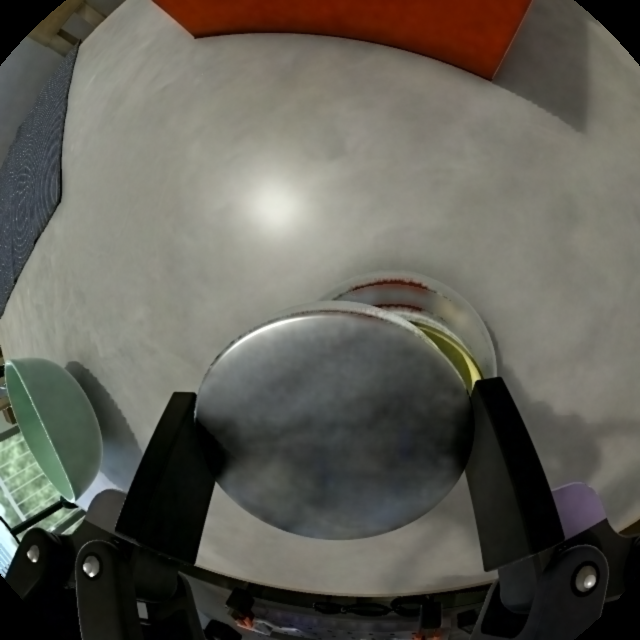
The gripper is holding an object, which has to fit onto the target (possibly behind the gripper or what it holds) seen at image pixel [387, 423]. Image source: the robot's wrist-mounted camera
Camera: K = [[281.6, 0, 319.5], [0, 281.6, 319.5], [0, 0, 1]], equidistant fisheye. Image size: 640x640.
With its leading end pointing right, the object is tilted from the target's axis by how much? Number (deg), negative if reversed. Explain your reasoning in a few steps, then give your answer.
Leading end at (333, 428)
10 mm back along its center line: (330, 452)
If it were straight, that would be at (324, 451)
The difference has a component of 6.2 px right
At about 4.53 px/mm, that's 6.2 / 4.53 = 1.4 mm
Its tail end leans asin(1.4 / 10) = 8° that way, so its leading end points left
Final answer: -8

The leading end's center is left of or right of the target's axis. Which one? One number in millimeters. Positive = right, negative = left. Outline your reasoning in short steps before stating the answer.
Leading end at (333, 428), target at (387, 423)
Gap along the axis ≈ 8.5 mm
Pushed straight on, it lands at (339, 412)
Its miss has a component of 48.8 px left
Scale that way ≈ 3.62 px/mm
Offset = 48.8 / 3.62 = 13.5 mm
Final answer: -13.5
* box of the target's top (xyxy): [289, 319, 489, 495]
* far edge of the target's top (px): (366, 494)
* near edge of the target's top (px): (410, 320)
